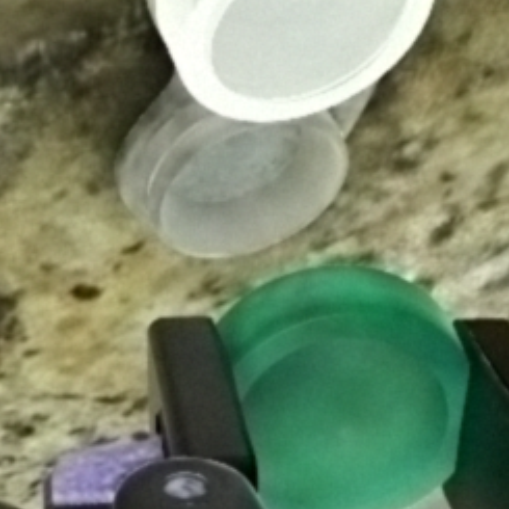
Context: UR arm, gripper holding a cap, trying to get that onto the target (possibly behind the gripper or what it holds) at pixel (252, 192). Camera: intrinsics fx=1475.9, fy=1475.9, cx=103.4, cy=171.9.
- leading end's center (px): (327, 376)
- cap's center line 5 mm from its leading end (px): (334, 403)
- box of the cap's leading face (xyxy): [194, 263, 460, 480]
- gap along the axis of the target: 29.1 mm
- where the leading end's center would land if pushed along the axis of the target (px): (241, 190)
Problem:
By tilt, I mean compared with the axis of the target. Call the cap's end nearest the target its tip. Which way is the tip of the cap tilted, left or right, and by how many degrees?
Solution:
Right, 5 degrees
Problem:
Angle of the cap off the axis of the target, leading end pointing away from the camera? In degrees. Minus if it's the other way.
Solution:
+25
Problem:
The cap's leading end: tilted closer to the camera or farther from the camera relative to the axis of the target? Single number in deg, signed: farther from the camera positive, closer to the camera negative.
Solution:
+25
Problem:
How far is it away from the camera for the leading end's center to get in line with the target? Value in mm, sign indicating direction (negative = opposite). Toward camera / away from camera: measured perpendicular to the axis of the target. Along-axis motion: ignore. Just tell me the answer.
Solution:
+1.4
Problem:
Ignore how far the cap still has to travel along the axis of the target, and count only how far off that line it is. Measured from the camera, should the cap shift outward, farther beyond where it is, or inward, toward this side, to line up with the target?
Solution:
Outward
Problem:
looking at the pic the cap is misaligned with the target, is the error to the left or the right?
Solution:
to the left
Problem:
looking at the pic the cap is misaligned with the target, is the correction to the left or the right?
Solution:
to the right
